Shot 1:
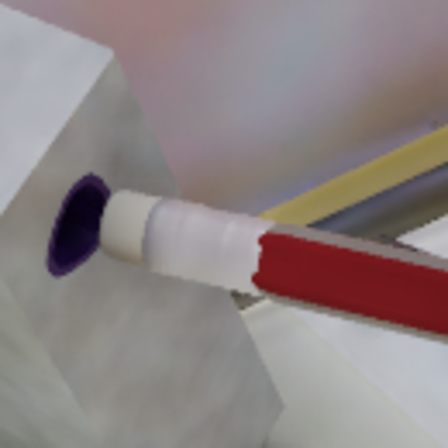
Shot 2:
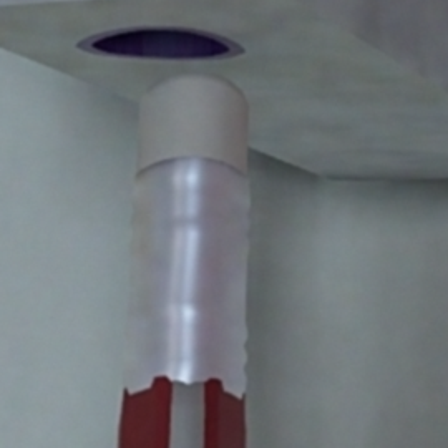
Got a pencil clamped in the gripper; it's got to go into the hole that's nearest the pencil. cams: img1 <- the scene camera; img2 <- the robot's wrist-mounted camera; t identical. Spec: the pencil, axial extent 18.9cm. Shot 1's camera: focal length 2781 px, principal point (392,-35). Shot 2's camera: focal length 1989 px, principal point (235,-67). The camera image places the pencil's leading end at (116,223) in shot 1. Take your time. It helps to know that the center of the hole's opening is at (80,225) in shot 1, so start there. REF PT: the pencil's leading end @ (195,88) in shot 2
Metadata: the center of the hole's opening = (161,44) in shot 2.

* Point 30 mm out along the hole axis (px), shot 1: (341,340)
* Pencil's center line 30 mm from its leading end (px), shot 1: (373,282)
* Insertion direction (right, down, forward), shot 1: [-0.85, -0.31, 0.44]
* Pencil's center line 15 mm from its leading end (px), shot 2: (187,326)
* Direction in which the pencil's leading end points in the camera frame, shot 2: [0.02, -0.89, 0.45]
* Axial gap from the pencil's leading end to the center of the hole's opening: 2.7 mm
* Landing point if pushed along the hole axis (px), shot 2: (196,45)
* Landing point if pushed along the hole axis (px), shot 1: (94,213)
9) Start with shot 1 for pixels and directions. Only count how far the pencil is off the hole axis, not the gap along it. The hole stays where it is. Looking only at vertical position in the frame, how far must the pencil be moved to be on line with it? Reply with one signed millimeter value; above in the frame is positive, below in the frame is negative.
-1.6 mm
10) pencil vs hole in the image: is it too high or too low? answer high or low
high
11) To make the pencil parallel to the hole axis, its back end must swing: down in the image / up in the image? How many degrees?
Down, 8°
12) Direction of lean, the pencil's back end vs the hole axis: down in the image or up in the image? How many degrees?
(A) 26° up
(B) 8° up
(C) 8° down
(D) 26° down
B
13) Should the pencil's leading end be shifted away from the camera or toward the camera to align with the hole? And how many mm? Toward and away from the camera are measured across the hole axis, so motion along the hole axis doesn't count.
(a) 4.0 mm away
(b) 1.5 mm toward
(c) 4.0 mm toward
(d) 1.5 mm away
b
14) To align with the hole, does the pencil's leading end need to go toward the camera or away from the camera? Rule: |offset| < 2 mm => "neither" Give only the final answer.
neither
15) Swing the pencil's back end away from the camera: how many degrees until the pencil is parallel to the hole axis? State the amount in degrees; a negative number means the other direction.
+9
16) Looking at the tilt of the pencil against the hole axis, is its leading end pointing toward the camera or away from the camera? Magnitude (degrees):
Away, 9°
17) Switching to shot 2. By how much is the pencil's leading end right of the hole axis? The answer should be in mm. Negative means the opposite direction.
+2.2
